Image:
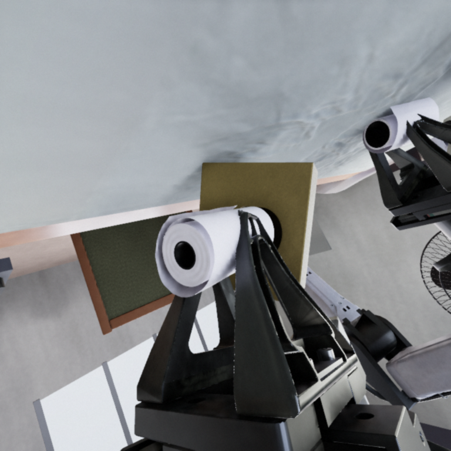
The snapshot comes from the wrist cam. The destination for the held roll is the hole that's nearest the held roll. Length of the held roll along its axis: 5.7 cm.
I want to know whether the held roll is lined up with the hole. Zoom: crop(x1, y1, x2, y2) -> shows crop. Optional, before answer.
crop(190, 140, 340, 290)
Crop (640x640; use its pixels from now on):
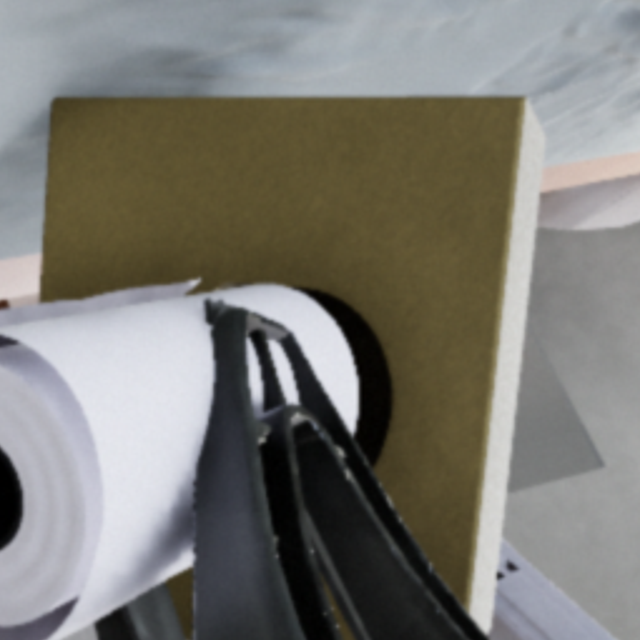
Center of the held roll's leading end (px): (241, 404)
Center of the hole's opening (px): (264, 412)
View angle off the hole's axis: 20 deg
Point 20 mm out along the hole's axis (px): (215, 428)
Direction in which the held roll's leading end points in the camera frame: [0.55, -0.14, 0.82]
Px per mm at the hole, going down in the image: 6.7
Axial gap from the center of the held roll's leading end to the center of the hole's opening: 7.2 mm
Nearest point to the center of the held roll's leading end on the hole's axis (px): (247, 417)
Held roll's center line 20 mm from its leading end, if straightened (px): (187, 420)
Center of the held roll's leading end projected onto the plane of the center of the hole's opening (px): (257, 399)

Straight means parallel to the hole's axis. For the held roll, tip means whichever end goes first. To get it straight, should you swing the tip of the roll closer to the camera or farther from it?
farther
